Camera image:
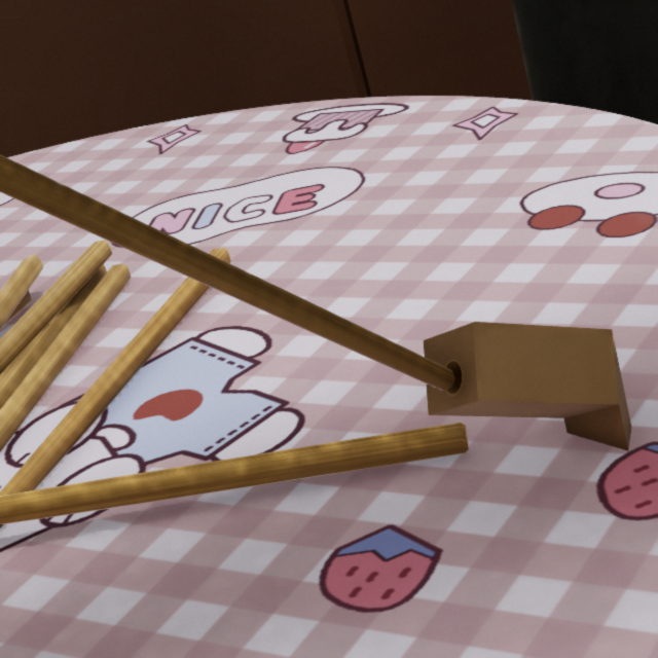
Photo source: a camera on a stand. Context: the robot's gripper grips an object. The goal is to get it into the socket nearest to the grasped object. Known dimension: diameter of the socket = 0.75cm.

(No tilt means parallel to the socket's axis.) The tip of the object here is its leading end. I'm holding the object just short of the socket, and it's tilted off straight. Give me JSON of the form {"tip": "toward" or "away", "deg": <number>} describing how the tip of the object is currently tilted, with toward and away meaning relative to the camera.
{"tip": "away", "deg": 5.3}
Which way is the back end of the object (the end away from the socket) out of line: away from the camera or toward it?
Toward it
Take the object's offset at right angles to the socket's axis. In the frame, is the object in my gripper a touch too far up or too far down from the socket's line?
down
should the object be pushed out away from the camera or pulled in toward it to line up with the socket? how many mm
pushed out away from the camera, 1.6 mm
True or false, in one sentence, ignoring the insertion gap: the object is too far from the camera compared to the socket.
False, it is not too far from the camera.
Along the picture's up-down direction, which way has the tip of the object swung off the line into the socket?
Downward
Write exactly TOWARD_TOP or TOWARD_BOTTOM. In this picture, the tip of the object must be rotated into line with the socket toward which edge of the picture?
TOWARD_TOP
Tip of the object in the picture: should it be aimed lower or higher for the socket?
higher
